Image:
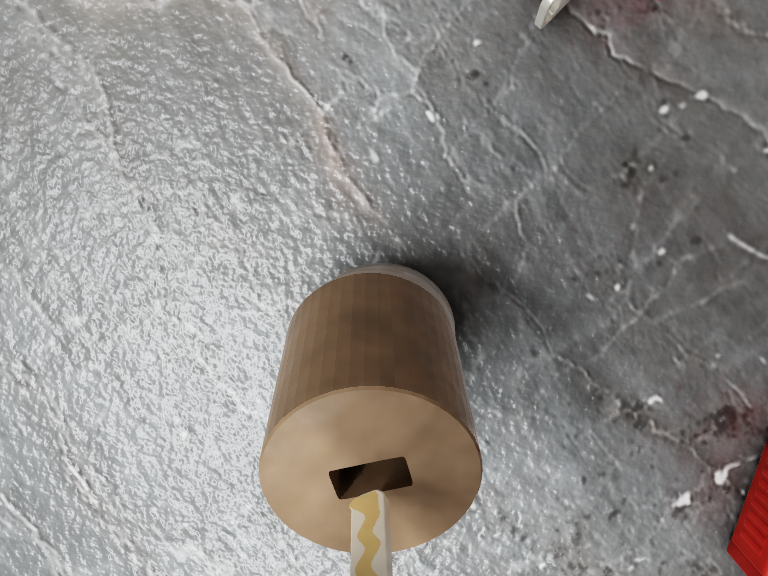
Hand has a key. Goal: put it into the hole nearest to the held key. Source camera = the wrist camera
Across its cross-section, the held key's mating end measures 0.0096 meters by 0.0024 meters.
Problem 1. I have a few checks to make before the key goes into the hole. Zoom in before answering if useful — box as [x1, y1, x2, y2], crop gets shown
[260, 396, 440, 576]
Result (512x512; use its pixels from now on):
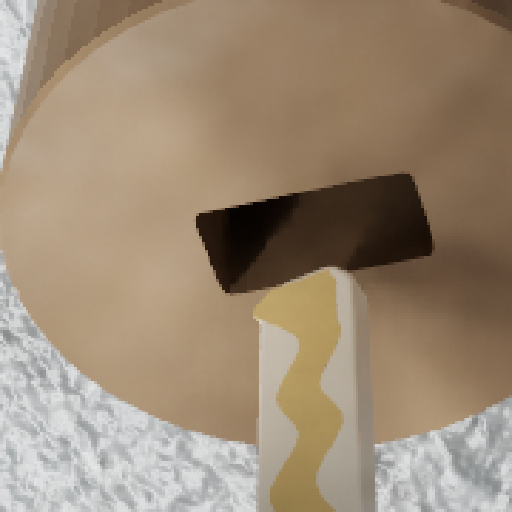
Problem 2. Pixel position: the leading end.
(309,284)
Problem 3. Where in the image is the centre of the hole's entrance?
(315,234)
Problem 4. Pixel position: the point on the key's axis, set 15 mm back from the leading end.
(312,477)
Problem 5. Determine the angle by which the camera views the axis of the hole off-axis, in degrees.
45°
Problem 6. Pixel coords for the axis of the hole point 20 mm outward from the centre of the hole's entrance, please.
(316,485)
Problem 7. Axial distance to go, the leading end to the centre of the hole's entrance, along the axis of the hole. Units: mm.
5 mm
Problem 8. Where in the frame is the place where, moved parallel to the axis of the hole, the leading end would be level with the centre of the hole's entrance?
(310,234)
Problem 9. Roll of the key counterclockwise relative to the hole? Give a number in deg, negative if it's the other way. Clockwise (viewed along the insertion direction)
12
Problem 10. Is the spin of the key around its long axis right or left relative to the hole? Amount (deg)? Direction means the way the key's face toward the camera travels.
left, 12°
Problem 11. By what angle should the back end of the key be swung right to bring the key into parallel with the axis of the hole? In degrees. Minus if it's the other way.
-1
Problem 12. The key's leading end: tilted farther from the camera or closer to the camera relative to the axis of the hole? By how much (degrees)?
0°
